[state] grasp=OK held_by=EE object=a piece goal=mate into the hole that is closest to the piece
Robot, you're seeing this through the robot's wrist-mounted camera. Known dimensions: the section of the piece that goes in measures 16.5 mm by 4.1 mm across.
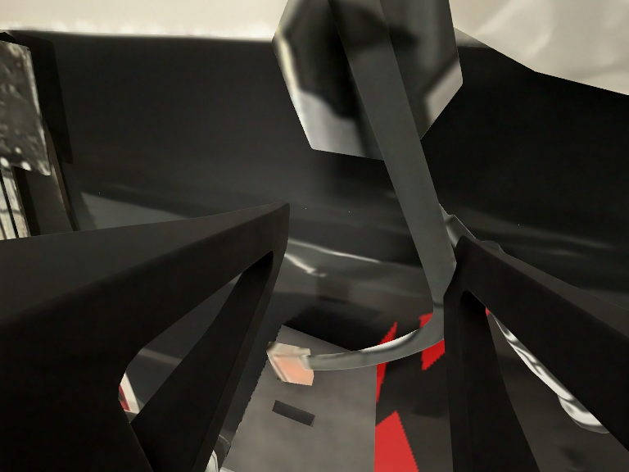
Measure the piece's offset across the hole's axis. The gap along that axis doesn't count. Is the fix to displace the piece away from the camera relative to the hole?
No

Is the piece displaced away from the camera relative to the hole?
Yes

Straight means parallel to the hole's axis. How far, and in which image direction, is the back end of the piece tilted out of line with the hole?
11° to the left

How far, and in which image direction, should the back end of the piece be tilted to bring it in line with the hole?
11° to the right

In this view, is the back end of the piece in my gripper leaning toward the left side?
Yes

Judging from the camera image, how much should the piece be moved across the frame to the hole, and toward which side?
5.8 mm toward the right

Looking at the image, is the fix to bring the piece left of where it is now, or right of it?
The fix is to bring it right.

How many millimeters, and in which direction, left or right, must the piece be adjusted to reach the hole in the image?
5.8 mm, right

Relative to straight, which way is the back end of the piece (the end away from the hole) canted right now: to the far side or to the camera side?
Camera side
